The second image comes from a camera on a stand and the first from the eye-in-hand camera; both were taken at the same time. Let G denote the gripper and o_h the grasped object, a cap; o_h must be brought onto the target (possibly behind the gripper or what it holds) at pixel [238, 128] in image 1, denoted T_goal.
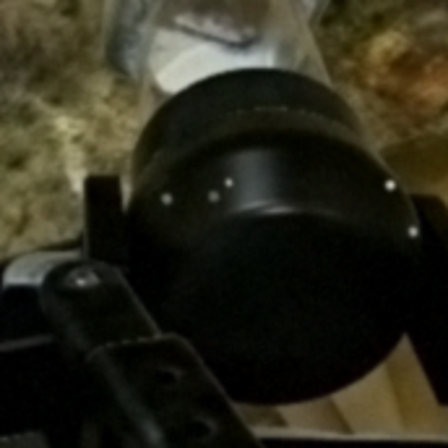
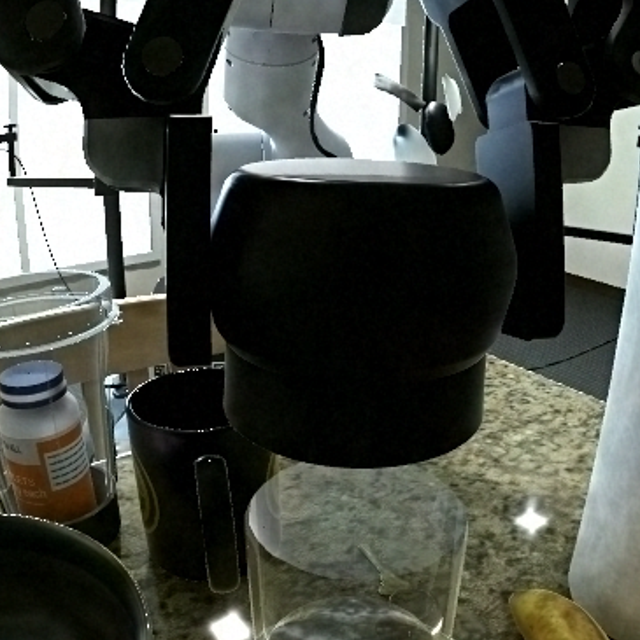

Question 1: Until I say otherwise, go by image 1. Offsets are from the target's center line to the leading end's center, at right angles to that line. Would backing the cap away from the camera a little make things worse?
No
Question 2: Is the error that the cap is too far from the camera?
No
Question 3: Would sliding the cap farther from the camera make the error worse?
No
